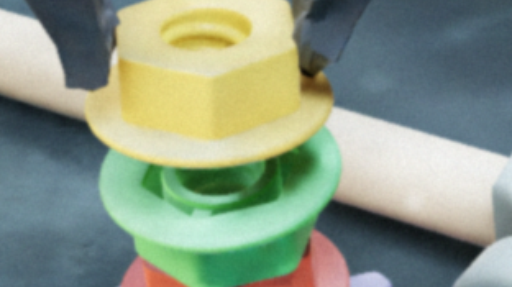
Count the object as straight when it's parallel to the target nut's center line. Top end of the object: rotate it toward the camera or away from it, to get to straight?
Toward
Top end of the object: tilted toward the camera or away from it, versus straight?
Away
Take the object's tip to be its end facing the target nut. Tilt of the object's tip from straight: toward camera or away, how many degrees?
Toward, 7.5°
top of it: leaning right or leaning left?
right
